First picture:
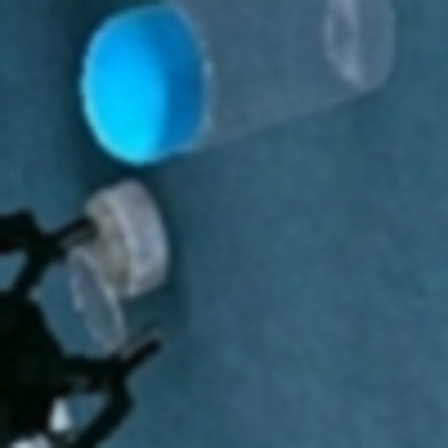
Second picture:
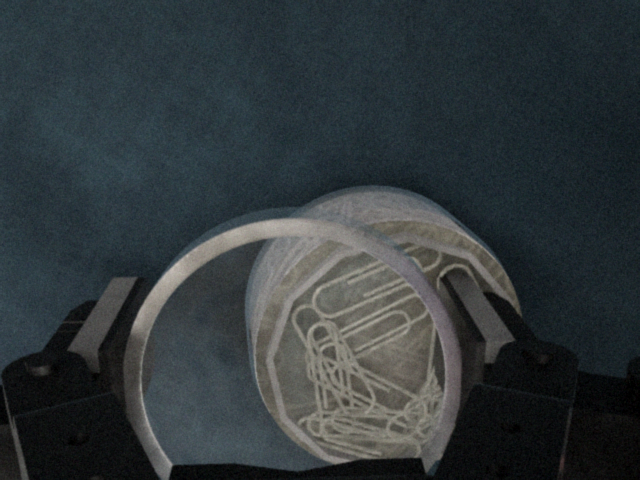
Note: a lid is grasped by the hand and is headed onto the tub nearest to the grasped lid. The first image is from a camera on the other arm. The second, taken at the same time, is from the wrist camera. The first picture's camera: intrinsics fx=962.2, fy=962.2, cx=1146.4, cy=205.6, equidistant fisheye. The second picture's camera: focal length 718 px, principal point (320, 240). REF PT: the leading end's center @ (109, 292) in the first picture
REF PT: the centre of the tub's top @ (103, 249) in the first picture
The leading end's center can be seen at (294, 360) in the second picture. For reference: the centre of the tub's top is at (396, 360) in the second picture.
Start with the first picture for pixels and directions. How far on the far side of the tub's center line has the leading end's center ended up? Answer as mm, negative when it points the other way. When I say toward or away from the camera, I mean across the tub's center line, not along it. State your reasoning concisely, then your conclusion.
The first picture: leading end at (109, 292), tub at (103, 249)
The second picture: leading end at (294, 360), tub at (396, 360)
Let g be the gap along the axis, d the offset away from the first picture's camera, and s the offset downward in the first picture
s ≈ 22.6 mm
In the first picture it looks 4.7 mm out along the axis: 0.9 g + 0.43 d - 0.01 s = 4.7
In the second picture it looks -9.2 mm out along the axis: 0.5 g - 0.64 d - 0.58 s = -9.2
Solving: g = 6.1 mm, d = -1.3 mm
Answer: -1.3

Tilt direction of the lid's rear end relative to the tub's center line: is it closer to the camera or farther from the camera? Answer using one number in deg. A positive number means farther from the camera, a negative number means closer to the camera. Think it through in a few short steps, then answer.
If it were straight, the lid would be seen about 65° from end-on
It's seen about 68° from end-on
Its rear end leans 68 - 65 = 3° farther from the camera, so its leading end points closer to the camera
Answer: 3

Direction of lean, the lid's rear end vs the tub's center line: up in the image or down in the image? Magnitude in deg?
down, 6°
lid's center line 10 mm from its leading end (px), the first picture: (97, 300)
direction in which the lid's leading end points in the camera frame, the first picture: [0.03, -0.38, 0.92]
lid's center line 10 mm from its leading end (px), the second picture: (294, 381)
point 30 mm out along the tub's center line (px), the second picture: (438, 439)
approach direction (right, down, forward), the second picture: [-0.13, -0.29, 0.95]
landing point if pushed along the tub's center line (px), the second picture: (291, 346)
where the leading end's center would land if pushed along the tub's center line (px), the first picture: (117, 288)
